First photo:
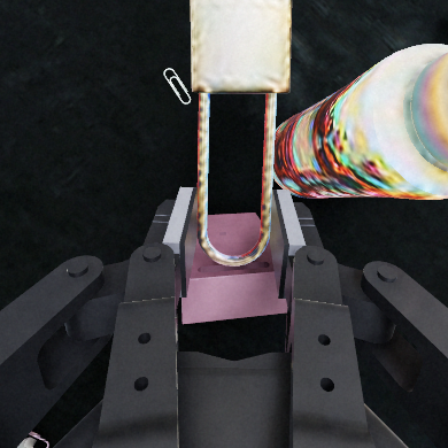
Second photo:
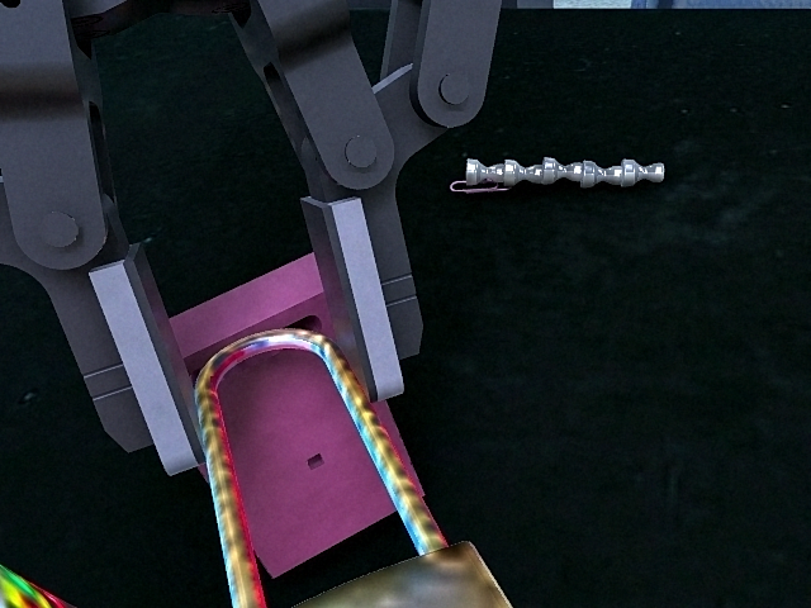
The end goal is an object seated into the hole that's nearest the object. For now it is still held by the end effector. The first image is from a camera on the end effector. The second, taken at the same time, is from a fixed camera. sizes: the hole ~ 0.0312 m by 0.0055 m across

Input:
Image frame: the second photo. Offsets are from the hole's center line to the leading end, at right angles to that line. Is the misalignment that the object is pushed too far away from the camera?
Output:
No

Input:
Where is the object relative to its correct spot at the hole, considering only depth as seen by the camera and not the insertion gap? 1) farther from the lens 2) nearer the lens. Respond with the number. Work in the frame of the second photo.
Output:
2

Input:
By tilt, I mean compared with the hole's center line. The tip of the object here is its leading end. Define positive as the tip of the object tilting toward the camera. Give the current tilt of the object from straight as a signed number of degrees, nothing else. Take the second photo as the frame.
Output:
2.3

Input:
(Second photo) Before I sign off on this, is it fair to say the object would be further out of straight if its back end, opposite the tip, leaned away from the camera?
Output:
Yes

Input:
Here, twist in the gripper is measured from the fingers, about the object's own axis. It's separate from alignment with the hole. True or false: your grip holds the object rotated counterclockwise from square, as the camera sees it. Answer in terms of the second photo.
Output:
False

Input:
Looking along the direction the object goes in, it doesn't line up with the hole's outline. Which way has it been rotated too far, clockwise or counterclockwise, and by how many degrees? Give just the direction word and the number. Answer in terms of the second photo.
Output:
clockwise 10.4
